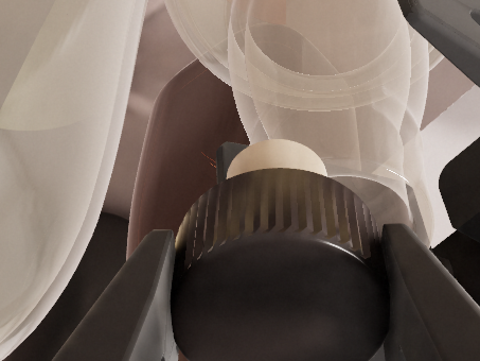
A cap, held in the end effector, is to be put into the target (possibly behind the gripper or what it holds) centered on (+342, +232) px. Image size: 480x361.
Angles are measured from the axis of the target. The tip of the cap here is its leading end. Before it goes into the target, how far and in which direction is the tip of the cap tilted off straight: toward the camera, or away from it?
2° away from the camera
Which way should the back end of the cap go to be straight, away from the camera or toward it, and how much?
Away from the camera, 2 degrees.
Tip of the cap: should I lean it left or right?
Right.
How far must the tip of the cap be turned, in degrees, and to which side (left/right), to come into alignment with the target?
2 degrees, right
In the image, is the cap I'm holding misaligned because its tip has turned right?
No
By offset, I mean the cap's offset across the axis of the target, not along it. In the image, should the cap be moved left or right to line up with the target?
Right
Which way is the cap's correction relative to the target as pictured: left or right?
Right
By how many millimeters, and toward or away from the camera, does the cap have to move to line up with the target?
13 mm away from the camera.
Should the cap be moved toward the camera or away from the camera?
away from the camera
